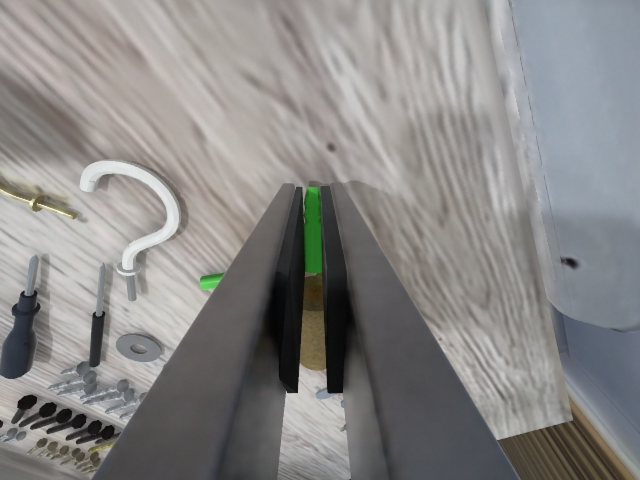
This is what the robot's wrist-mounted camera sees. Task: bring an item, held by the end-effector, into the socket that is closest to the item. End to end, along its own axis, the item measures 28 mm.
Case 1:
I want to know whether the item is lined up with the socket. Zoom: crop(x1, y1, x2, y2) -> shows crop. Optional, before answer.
crop(210, 180, 370, 340)
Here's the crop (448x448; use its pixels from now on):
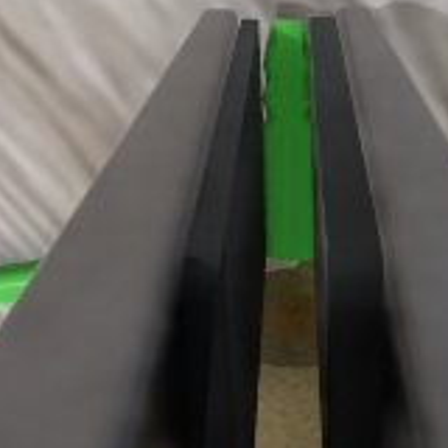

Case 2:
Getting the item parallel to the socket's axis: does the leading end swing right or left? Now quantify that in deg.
1° right

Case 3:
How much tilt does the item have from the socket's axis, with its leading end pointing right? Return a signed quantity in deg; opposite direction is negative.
-1

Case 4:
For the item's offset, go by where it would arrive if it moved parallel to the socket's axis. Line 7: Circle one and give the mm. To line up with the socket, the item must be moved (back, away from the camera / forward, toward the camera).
Forward, toward the camera, 4.2 mm

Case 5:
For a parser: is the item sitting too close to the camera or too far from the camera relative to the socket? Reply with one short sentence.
It is too far from the camera.

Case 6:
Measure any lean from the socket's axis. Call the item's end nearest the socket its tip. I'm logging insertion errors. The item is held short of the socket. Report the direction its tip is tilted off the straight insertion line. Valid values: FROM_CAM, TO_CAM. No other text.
TO_CAM

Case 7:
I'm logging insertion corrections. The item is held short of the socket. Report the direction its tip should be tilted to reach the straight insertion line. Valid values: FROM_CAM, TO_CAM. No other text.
FROM_CAM
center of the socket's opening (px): (296, 313)
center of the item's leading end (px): (292, 253)
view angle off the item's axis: 74°
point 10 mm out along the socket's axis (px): (294, 248)
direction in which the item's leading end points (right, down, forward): [0.02, 0.99, 0.16]
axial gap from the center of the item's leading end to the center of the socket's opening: 6.0 mm
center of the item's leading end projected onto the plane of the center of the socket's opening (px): (294, 290)
